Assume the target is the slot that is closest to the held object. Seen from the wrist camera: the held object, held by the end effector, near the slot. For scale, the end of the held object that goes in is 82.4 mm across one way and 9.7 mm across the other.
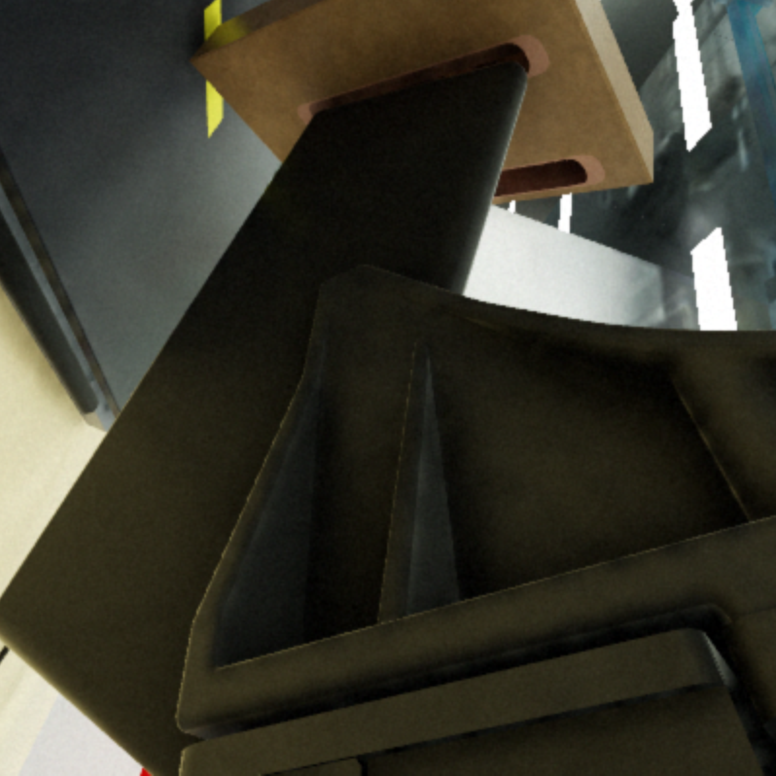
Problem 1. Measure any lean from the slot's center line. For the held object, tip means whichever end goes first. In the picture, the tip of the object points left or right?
right
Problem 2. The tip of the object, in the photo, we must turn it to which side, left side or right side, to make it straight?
left
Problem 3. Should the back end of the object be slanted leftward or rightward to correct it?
It should be slanted rightward.
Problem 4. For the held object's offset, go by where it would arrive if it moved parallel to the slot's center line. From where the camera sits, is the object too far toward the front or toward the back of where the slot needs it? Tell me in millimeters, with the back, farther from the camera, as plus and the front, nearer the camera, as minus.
-2.3 mm
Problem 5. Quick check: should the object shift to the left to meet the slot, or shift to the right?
It should shift to the left.
